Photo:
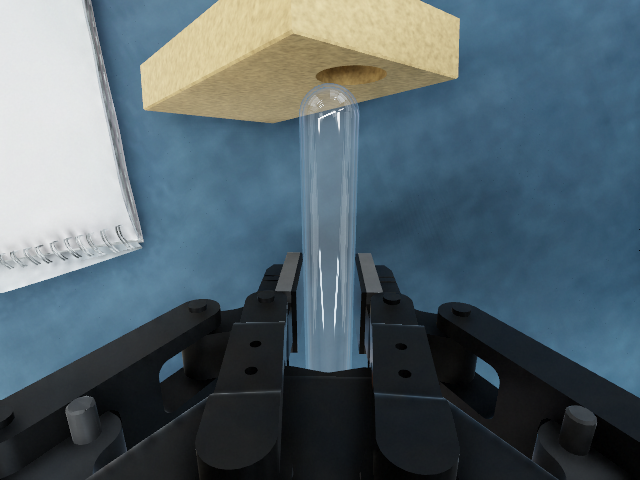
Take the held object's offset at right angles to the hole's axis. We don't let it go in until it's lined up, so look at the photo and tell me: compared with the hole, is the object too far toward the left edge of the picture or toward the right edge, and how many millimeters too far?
Toward the left edge, 6.7 mm

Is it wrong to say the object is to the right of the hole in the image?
Yes

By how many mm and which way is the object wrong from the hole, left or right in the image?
6.7 mm left

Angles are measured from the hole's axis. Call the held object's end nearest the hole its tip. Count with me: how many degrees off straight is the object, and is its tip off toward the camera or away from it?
16 degrees, toward the camera.

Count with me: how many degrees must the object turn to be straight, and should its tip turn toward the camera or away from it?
16 degrees, away from the camera.

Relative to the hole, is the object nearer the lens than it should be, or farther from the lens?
Farther

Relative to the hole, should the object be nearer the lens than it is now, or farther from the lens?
Nearer

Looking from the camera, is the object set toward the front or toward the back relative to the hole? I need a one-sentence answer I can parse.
It is set toward the back.
